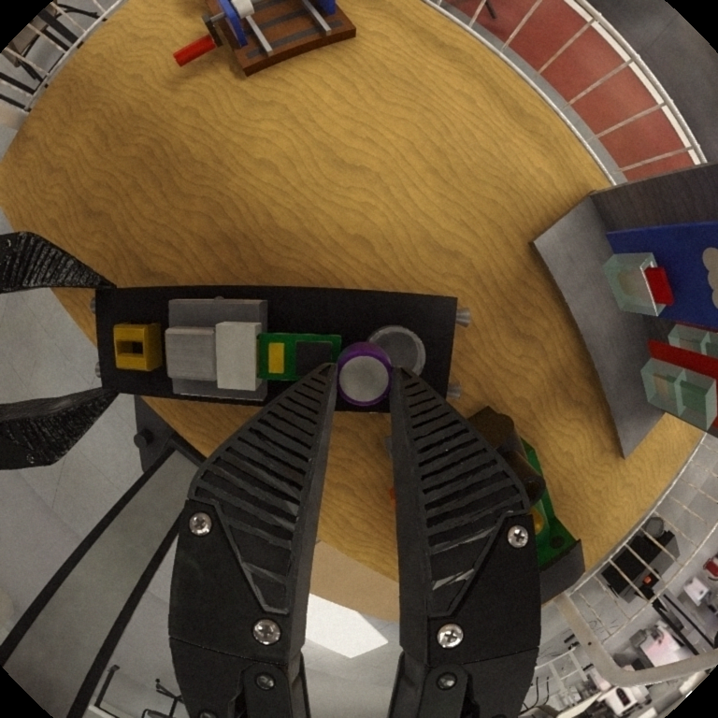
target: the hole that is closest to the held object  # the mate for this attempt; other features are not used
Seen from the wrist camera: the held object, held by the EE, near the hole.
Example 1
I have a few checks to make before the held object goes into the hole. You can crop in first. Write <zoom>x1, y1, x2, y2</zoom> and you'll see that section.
<zoom>260, 250, 460, 450</zoom>
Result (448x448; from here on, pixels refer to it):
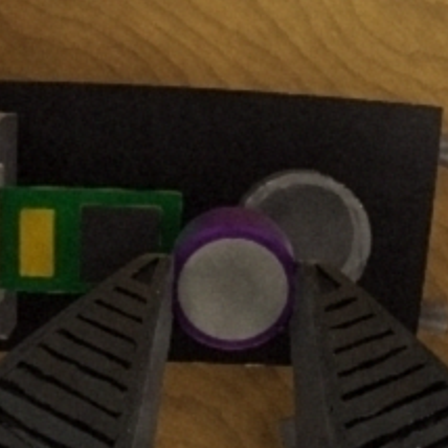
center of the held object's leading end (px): (232, 265)
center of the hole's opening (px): (302, 243)
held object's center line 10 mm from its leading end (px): (232, 290)
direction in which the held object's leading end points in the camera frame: [0.01, -0.31, 0.95]
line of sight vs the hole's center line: 16 degrees
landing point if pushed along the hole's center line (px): (227, 247)
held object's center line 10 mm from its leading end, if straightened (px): (237, 283)

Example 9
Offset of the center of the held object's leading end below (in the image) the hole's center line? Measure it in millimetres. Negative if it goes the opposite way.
1

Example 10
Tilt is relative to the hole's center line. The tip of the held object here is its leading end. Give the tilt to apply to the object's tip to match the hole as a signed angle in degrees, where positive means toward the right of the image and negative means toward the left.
-3°

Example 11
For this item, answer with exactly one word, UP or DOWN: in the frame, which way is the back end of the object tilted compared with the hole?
DOWN

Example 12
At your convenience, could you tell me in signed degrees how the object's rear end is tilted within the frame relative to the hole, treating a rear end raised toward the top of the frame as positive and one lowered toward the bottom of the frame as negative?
-6°

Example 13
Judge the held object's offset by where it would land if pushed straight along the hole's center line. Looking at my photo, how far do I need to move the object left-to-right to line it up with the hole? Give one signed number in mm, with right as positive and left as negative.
+12 mm
